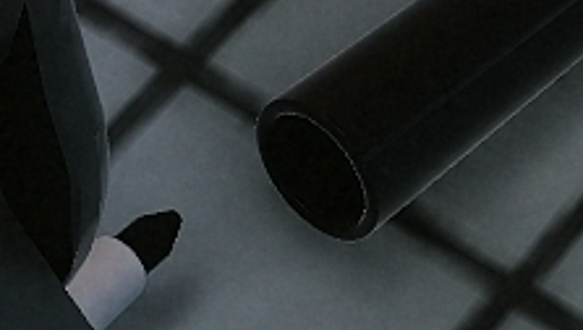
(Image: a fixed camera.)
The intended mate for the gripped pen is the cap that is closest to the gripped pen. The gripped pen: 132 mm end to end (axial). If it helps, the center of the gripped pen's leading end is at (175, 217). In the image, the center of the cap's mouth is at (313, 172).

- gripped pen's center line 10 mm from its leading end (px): (100, 281)
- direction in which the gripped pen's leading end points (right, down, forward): [0.59, -0.57, 0.58]
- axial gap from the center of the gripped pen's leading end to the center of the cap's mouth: 13.1 mm
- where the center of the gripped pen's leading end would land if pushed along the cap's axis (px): (277, 140)
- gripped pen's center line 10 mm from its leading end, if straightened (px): (93, 278)

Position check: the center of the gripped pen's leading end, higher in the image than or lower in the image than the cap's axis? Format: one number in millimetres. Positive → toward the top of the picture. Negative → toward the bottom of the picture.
4.3

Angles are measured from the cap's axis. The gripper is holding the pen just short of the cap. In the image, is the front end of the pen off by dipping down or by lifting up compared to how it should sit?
up

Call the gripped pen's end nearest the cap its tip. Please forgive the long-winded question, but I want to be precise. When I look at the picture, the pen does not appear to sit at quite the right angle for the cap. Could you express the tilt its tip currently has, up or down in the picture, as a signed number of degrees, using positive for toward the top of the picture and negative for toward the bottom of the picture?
+3°

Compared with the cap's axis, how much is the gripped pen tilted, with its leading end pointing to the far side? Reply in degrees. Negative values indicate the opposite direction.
3
